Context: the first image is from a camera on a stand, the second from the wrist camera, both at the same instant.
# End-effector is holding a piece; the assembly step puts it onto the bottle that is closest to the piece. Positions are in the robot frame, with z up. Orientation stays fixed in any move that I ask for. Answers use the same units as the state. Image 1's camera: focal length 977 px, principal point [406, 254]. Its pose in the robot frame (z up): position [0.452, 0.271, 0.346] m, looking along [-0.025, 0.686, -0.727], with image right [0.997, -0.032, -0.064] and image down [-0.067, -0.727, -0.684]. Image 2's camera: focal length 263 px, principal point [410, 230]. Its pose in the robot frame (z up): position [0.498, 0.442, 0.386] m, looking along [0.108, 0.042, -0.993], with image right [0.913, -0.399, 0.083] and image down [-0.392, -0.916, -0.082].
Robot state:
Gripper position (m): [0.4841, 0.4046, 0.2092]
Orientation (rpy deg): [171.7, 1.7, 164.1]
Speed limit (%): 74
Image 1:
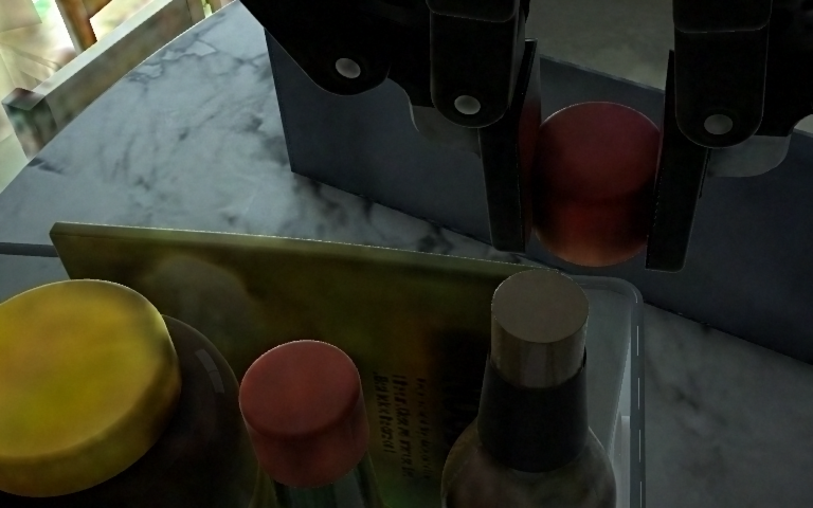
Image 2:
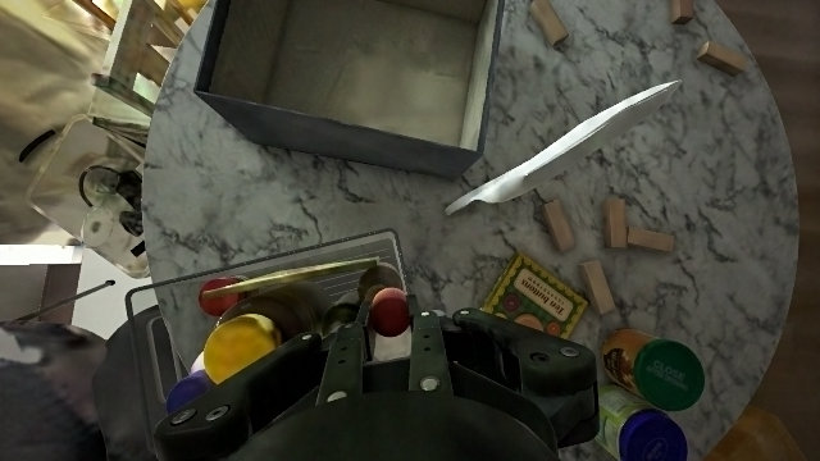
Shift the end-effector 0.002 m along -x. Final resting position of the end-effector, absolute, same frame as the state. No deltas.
[0.4821, 0.4046, 0.2092]

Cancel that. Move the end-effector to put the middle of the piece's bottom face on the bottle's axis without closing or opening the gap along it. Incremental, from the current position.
[-0.0095, 0.0014, 0.0000]

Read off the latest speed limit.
74%
